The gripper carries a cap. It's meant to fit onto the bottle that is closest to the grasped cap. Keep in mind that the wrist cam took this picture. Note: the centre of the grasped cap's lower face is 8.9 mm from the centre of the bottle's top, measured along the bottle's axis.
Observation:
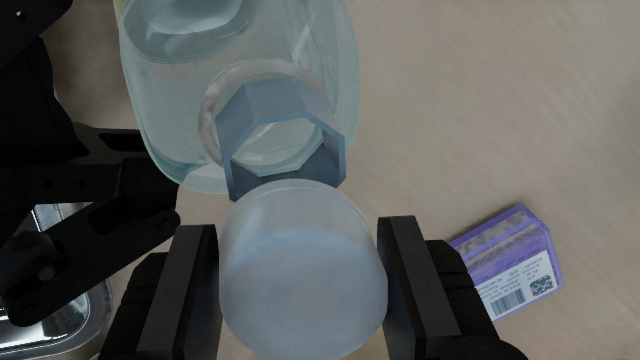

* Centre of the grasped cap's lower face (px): (295, 245)
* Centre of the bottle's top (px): (286, 168)
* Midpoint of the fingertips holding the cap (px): (298, 277)
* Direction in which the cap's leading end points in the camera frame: [-0.05, -0.45, 0.89]
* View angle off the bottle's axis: 35°
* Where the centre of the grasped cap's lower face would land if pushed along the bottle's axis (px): (287, 219)
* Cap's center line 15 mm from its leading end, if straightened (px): (310, 295)
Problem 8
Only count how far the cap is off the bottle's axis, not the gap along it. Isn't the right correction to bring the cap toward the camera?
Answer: Yes
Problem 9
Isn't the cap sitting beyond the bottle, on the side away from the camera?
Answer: Yes
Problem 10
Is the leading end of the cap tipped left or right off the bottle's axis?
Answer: Right
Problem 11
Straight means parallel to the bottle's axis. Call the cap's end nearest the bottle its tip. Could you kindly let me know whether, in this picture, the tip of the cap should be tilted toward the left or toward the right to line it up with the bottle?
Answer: The tip should be tilted toward the left.
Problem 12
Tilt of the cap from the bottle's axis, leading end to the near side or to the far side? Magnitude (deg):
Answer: 10° to the far side
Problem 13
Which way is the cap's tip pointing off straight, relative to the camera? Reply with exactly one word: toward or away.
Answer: away
